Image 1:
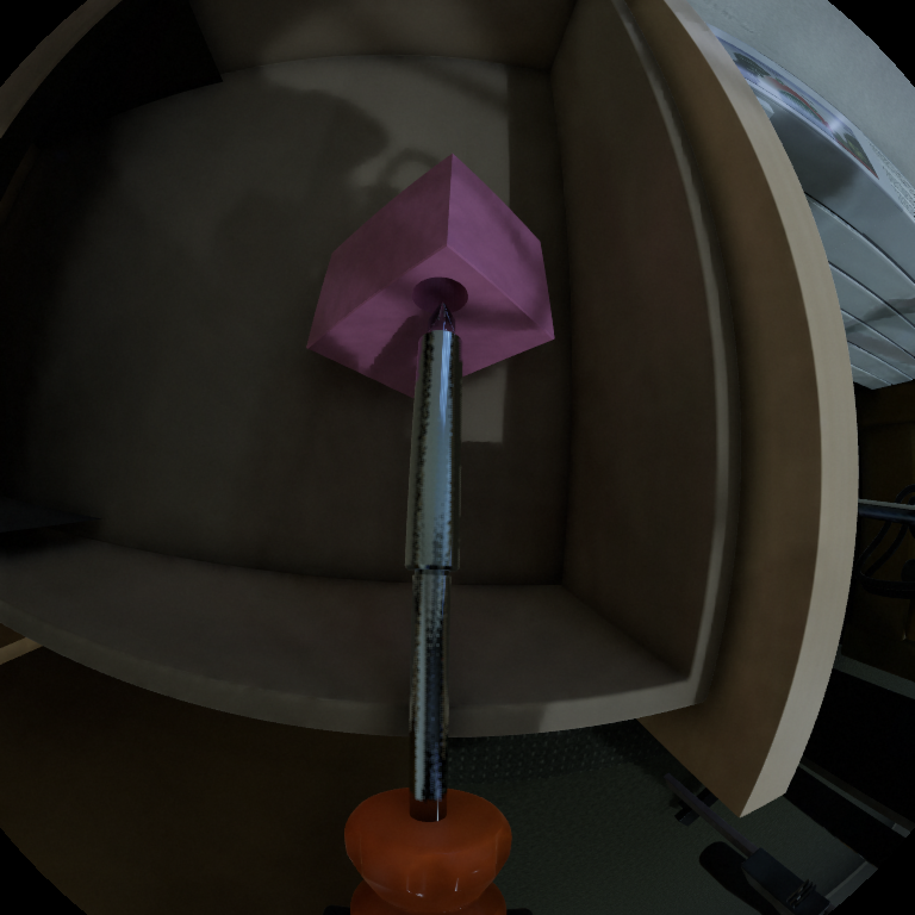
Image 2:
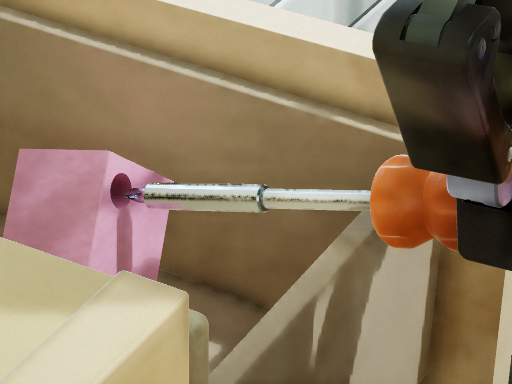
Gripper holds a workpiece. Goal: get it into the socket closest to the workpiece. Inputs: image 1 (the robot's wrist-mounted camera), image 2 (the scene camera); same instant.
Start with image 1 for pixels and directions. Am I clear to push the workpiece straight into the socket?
No. Shift the workpiece 2.1 mm toward the camera. Then guide it straight in.
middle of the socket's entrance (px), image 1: [439, 296]
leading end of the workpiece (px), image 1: [442, 303]
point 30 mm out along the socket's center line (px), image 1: [433, 416]
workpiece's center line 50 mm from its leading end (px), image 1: [433, 526]
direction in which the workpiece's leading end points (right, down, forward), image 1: [0.02, -0.94, 0.34]
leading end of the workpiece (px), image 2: [124, 195]
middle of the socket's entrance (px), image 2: [121, 191]
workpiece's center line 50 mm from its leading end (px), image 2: [245, 198]
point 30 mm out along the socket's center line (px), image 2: [192, 193]
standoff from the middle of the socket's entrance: 0.3 mm
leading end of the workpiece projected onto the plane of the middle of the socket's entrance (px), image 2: [123, 195]
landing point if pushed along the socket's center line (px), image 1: [442, 302]
